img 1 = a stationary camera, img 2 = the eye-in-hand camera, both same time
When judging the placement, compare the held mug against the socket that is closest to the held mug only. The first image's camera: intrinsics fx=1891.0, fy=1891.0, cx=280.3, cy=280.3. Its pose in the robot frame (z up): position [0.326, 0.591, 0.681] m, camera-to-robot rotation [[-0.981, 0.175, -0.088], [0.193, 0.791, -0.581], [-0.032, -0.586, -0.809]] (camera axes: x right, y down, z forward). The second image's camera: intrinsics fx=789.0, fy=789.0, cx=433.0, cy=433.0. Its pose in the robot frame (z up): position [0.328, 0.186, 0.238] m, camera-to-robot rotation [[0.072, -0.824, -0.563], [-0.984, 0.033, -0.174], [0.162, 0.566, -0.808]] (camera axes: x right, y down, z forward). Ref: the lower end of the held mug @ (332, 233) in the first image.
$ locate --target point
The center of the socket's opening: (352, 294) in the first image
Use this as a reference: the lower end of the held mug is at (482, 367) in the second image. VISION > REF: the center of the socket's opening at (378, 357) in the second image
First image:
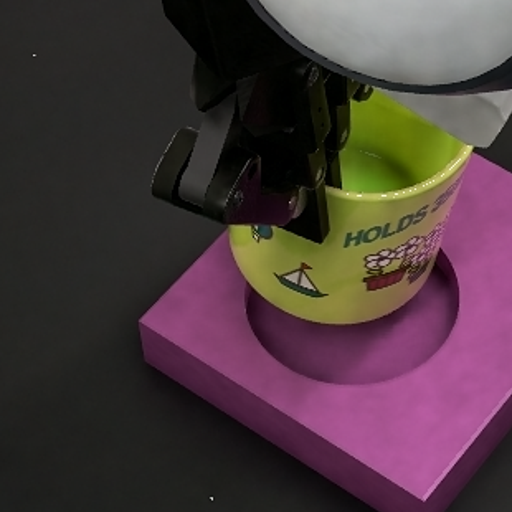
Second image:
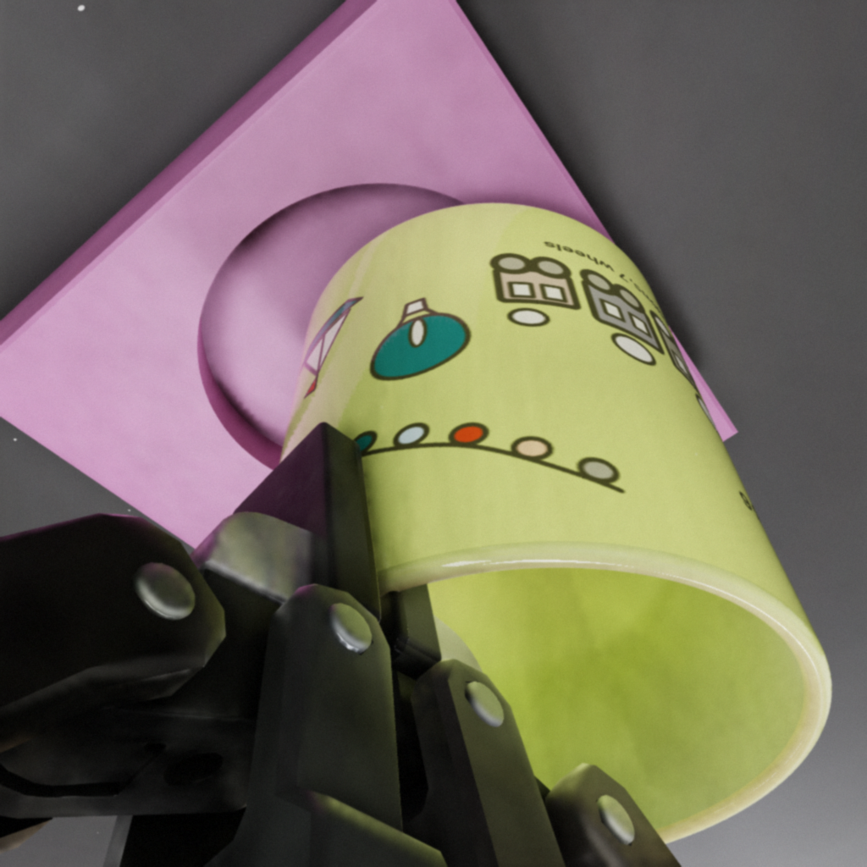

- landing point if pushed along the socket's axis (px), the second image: (473, 347)

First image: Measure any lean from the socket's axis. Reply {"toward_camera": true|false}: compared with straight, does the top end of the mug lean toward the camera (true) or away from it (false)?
{"toward_camera": true}

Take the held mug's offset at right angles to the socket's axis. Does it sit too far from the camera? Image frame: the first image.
Yes.

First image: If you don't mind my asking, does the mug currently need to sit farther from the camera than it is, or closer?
closer
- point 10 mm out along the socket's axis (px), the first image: (352, 279)
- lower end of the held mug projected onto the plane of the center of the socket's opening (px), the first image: (333, 249)
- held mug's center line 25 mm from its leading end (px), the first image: (340, 200)

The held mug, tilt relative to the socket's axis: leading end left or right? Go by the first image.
left

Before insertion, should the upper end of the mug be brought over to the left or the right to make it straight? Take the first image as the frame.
left
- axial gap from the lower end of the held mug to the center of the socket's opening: 1.03 cm

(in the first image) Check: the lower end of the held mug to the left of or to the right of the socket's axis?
left

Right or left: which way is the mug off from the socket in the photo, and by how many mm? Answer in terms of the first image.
Left, 7.4 mm
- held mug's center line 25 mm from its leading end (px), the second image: (490, 435)
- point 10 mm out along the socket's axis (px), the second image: (383, 378)

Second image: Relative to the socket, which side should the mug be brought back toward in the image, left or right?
Left

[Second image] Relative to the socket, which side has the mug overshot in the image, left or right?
Right
